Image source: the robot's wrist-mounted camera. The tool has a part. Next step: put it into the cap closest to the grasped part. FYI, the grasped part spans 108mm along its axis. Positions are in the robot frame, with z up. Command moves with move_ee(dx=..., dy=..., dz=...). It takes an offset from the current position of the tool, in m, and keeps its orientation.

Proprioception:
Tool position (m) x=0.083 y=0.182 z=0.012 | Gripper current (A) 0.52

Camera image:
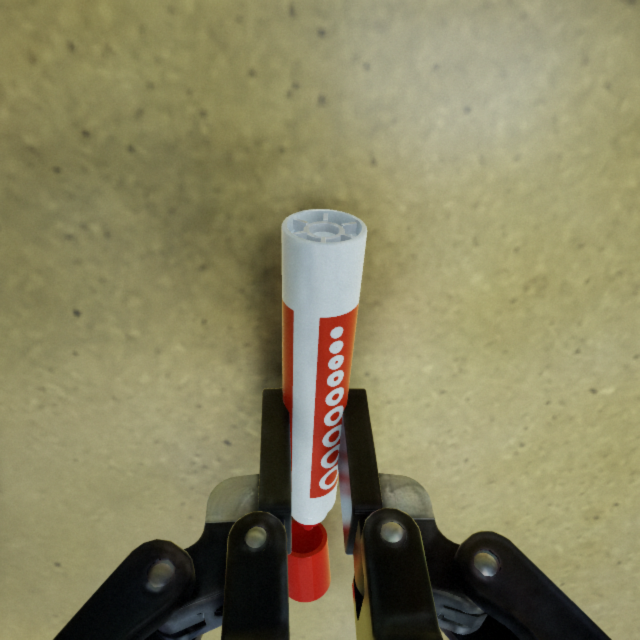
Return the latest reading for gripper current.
0.52 A

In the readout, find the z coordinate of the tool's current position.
0.012 m

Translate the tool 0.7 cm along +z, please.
move_ee(dx=0.000, dy=0.000, dz=0.007)
